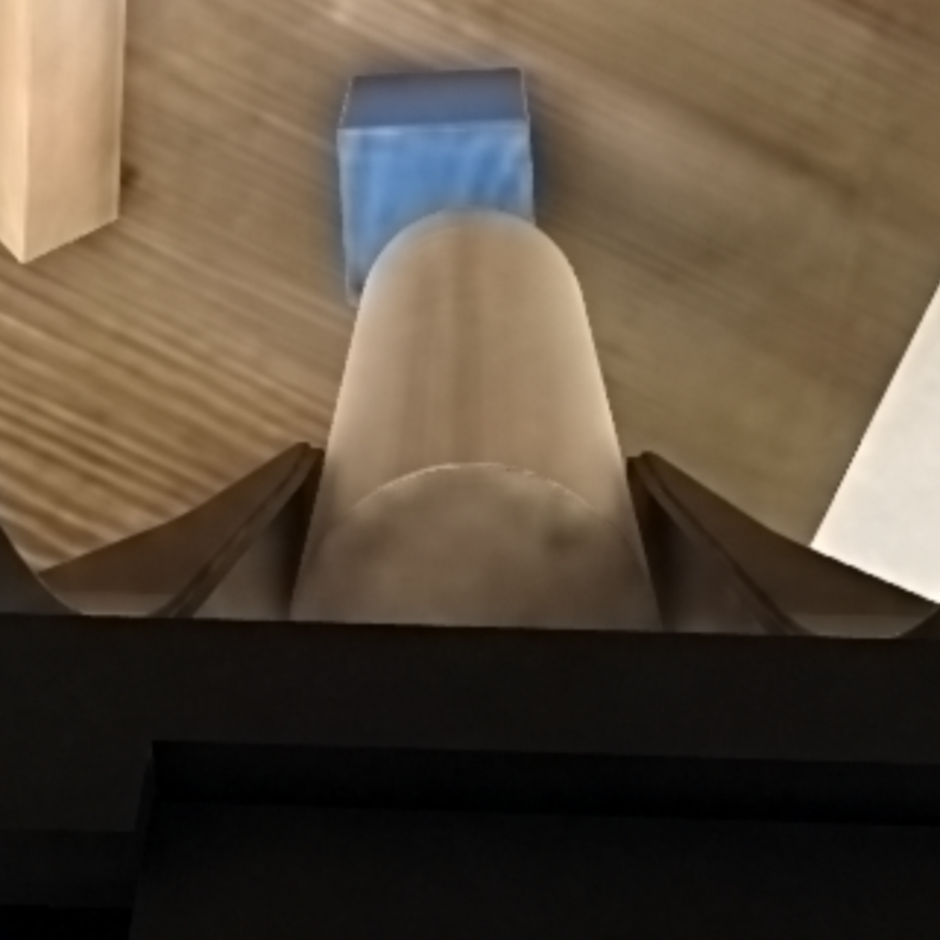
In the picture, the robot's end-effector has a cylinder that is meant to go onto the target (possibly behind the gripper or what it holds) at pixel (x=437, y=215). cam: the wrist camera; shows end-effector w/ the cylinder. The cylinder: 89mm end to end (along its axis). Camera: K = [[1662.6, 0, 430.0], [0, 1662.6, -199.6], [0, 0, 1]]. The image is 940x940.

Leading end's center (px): [471, 318]
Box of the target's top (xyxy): [335, 118, 539, 310]
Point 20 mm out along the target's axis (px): [435, 266]
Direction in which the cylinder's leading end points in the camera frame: [0.02, 0.02, 1.00]
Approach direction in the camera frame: [0.02, -0.11, 0.99]
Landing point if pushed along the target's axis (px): [470, 217]
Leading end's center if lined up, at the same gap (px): [433, 315]
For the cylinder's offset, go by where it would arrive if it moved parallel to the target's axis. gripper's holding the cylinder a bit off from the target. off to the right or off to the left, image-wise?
to the right
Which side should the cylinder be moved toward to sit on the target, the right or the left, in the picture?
left
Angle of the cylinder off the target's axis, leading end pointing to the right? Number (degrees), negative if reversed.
0.3
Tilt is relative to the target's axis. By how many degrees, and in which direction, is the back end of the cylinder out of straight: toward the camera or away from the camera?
7.3°, toward the camera
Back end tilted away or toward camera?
toward
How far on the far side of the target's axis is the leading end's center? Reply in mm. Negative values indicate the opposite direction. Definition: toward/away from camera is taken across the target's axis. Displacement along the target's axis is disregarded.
0.3
